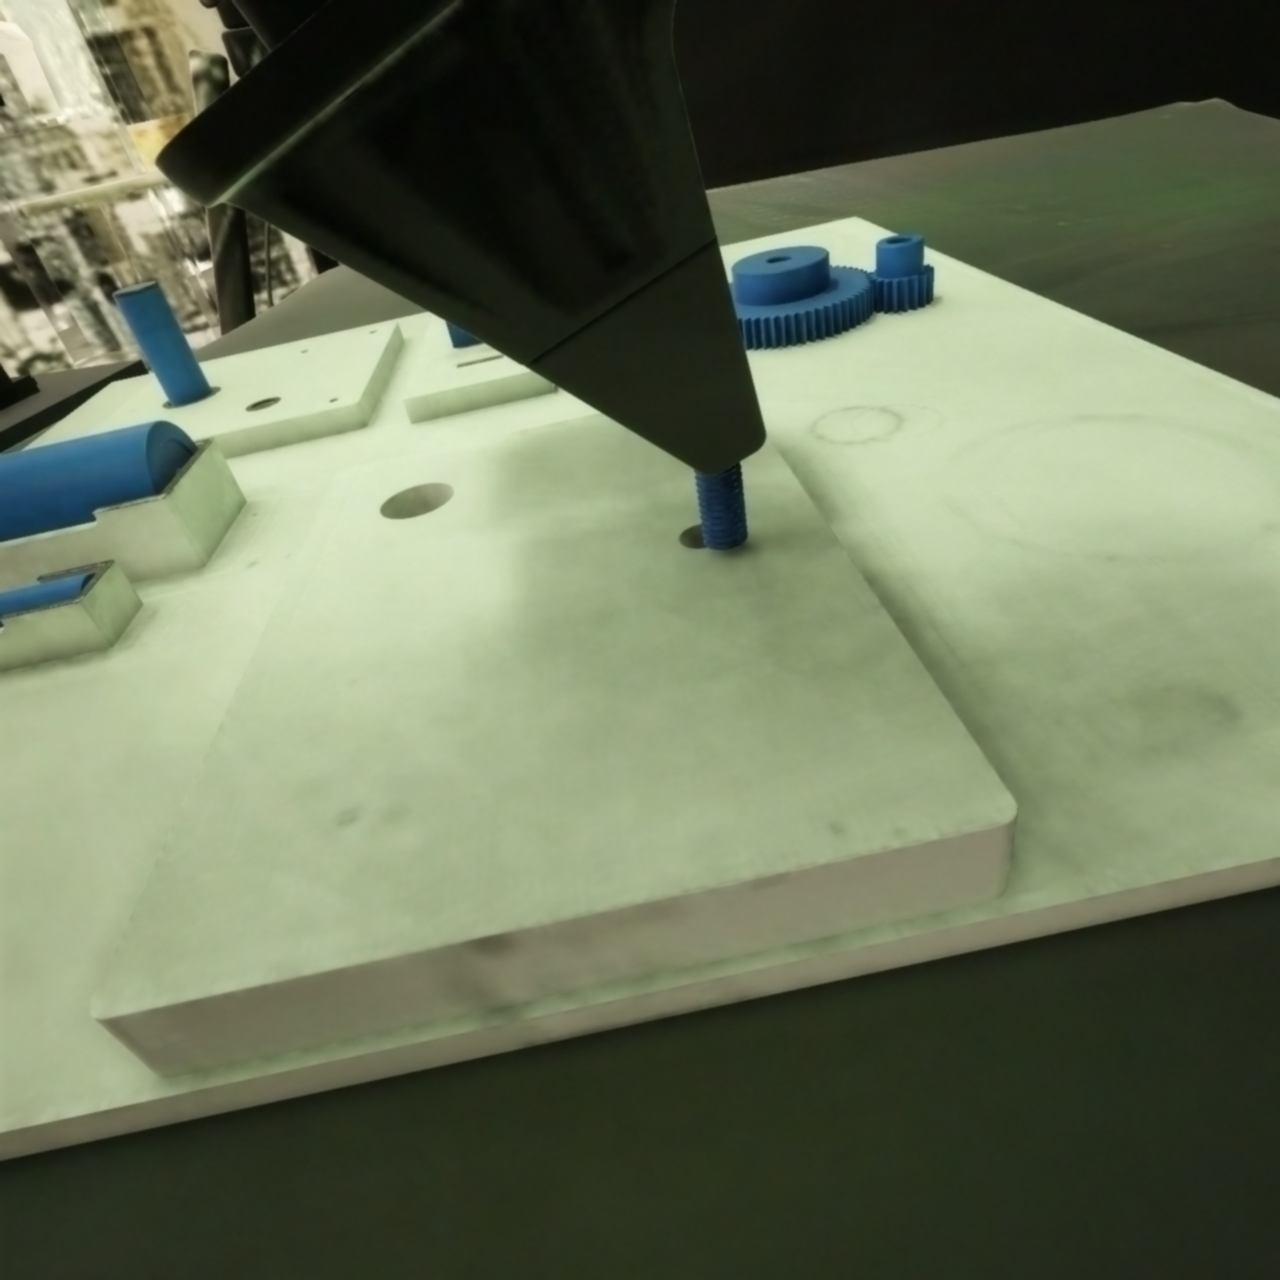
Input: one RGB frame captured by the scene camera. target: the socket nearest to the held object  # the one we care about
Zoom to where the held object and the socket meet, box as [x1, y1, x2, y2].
[640, 440, 810, 610]
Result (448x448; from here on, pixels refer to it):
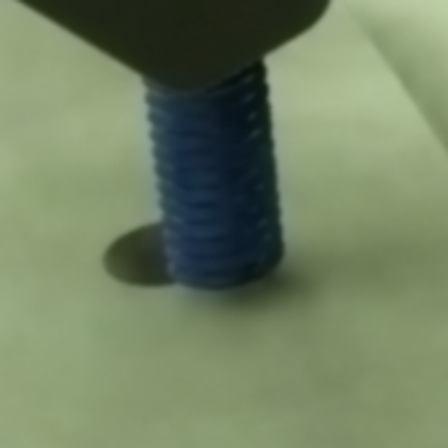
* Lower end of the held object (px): (226, 260)
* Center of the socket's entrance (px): (167, 250)
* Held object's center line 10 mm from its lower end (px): (210, 125)
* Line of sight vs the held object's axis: 60°
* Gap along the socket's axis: 1.5 mm
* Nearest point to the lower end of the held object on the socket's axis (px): (164, 232)
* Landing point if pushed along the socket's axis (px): (228, 280)
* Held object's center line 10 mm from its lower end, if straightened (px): (208, 126)
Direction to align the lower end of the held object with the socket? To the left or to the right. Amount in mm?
Left, 3.8 mm
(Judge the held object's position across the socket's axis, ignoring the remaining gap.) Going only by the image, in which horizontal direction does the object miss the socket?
Rightward
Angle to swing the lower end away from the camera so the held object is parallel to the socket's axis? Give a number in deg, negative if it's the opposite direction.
0
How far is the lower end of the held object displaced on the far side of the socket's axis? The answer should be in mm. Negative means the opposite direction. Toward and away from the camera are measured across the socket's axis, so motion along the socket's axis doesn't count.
-5.2
